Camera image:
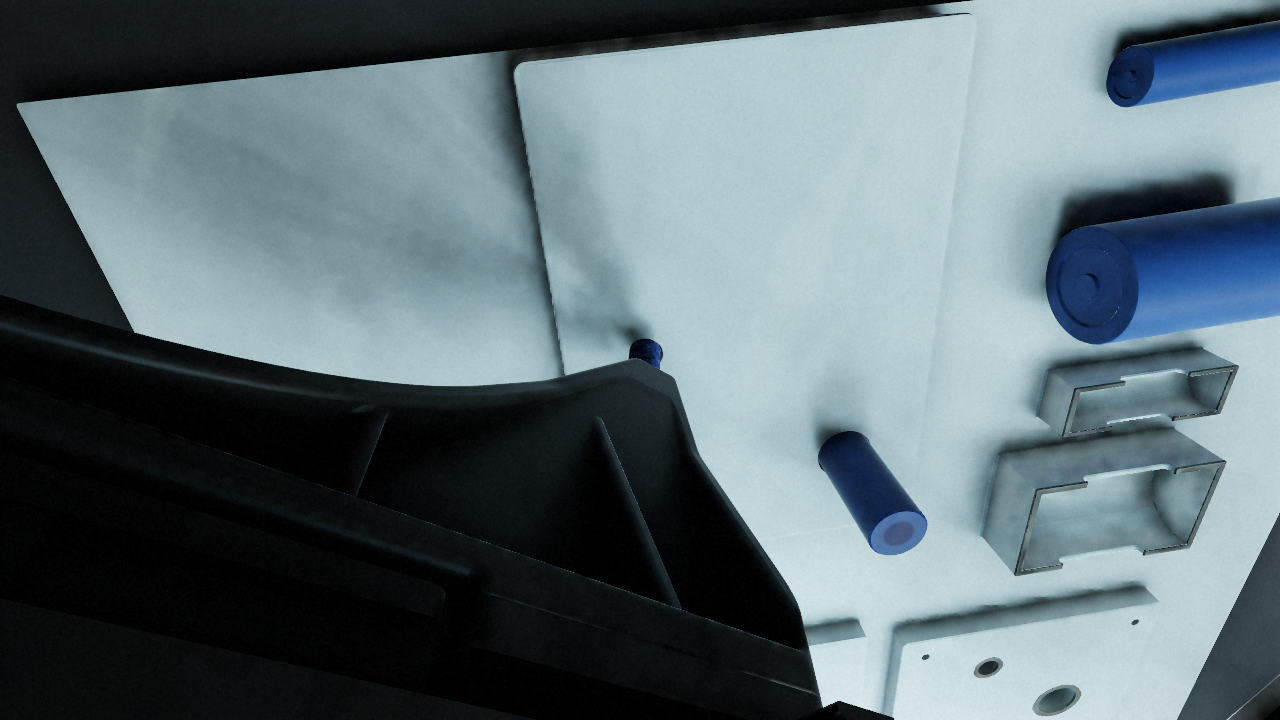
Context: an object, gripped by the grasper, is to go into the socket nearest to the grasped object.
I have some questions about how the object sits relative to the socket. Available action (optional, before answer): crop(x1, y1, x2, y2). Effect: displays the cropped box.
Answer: crop(590, 300, 690, 400)
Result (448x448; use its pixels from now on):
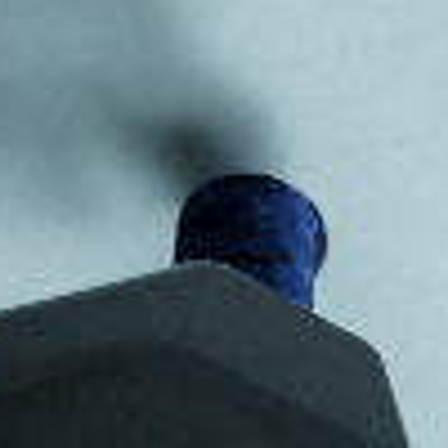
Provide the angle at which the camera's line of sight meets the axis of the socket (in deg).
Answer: 28
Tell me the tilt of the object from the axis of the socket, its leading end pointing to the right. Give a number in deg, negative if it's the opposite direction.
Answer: +11
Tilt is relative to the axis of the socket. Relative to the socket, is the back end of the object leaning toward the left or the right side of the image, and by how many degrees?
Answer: Toward the left side, 11 degrees
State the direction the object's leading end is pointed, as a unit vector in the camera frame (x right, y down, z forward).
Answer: [0.05, -0.60, 0.80]
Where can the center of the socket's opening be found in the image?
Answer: (252, 246)
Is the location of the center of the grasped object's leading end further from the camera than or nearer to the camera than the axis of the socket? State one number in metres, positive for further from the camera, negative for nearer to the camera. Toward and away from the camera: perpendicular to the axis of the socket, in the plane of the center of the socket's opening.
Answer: -0.0035
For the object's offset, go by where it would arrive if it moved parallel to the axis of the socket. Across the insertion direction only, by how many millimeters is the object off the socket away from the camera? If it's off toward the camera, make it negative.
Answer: -3.5 mm
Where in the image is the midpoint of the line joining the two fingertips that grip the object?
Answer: (191, 399)
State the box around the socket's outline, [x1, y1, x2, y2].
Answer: [179, 179, 325, 310]
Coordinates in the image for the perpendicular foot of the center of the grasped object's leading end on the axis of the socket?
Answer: (261, 277)
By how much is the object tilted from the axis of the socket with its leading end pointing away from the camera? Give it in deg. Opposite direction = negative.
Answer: -7
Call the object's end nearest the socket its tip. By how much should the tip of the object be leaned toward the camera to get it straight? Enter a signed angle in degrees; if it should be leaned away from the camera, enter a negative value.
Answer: -7°
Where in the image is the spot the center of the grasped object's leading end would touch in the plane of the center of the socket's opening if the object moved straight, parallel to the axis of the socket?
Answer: (238, 196)
